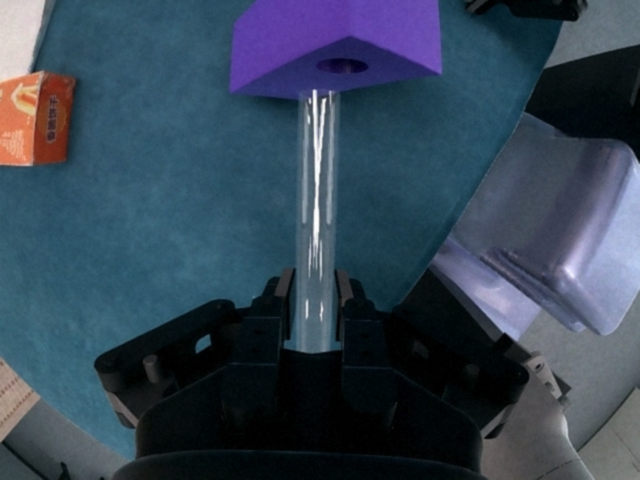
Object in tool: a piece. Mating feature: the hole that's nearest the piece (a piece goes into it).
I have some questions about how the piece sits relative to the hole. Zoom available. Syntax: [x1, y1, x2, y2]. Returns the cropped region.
[190, 30, 450, 290]
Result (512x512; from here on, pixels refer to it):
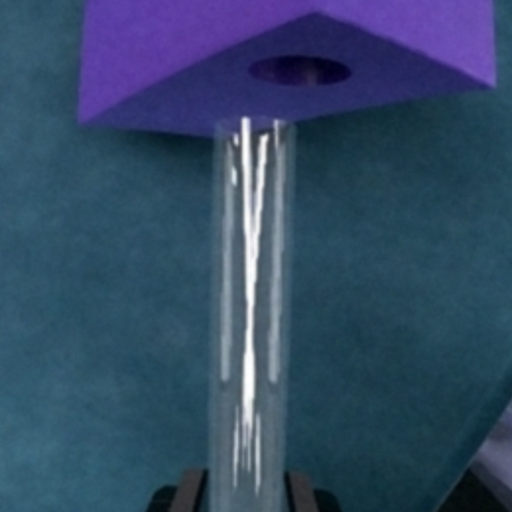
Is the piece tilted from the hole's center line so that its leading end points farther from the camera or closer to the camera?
Farther
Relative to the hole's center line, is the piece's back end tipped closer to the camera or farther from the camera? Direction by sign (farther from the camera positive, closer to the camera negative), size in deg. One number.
-2
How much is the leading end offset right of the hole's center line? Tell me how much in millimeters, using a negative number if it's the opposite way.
-10.2
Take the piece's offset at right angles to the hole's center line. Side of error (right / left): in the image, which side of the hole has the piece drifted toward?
Left
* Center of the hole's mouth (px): x=299, y=72
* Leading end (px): x=255, y=125
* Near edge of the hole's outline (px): x=301, y=55
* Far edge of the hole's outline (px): x=297, y=85
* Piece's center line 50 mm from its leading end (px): x=249, y=327
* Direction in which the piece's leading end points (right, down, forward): [0.03, -0.97, -0.25]
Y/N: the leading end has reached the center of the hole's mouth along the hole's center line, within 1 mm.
No
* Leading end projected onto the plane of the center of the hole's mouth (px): x=256, y=74
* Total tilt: 2°
